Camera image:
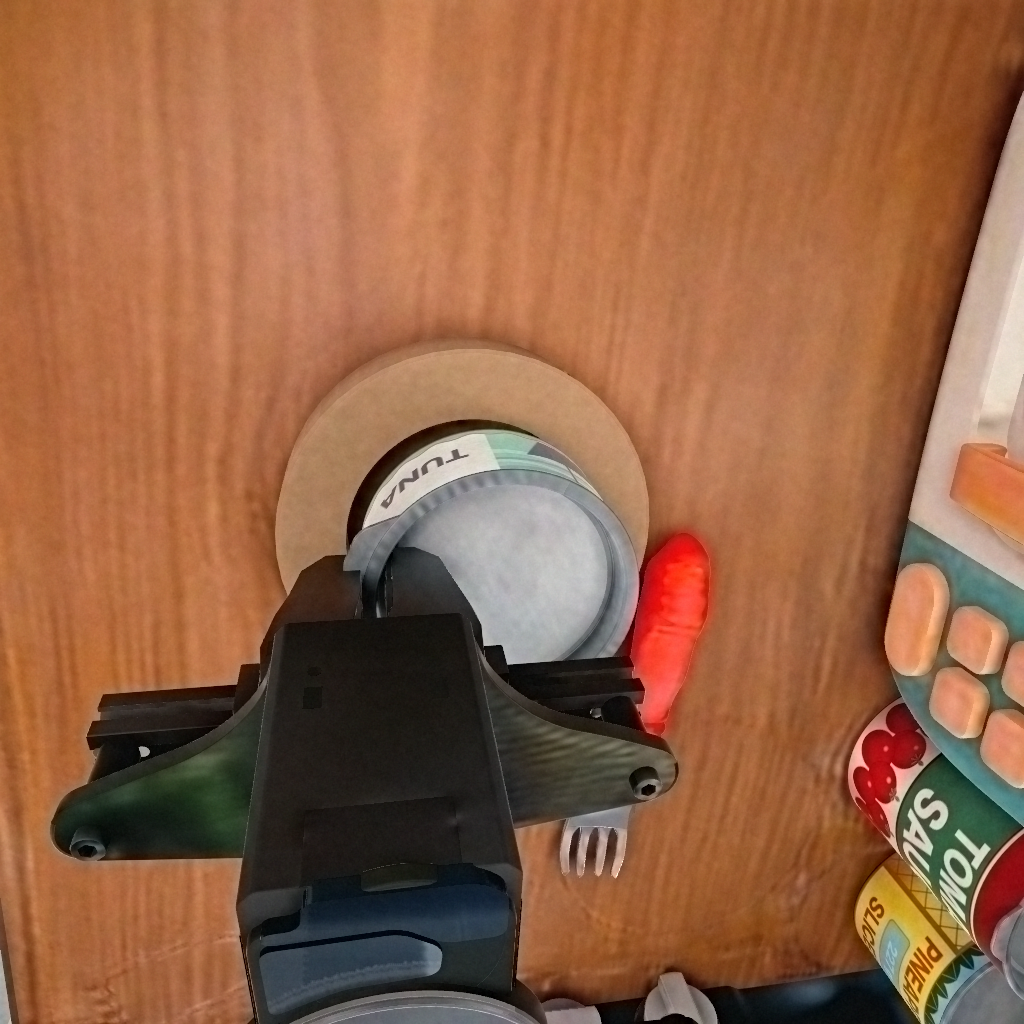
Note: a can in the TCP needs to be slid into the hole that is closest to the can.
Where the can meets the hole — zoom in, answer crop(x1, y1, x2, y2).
crop(220, 330, 670, 780)
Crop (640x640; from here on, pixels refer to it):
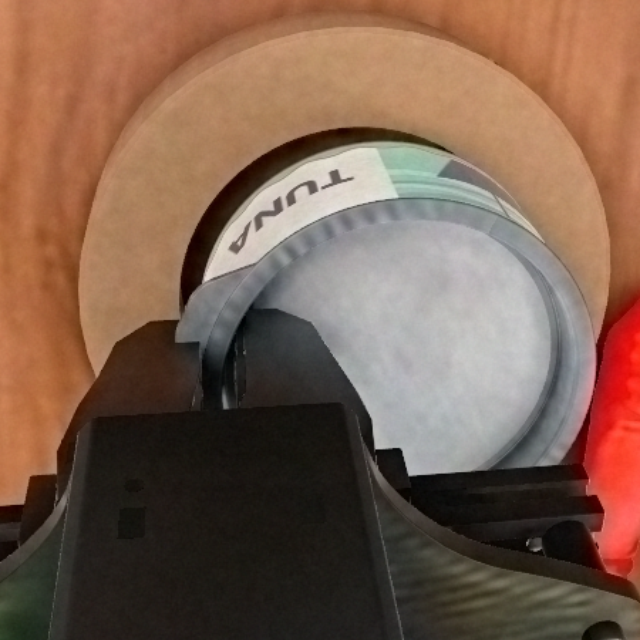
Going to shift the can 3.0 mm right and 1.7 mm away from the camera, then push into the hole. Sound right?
Not yet. That move goes the wrong way. Swing the can's tail end 4° toward the camera, pivoting on its leading end. Move the can 3.0 mm left and 1.7 mm away from the camera. Then slide it straight in.
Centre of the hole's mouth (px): (355, 296)
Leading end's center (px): (374, 302)
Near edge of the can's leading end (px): (317, 149)
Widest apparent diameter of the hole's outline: 347 px
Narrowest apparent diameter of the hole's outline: 316 px
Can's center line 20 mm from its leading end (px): (392, 352)
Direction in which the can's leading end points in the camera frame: [-0.19, -0.40, 0.90]
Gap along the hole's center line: 9.9 mm
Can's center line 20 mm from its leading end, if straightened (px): (391, 346)
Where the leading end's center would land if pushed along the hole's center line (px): (367, 283)
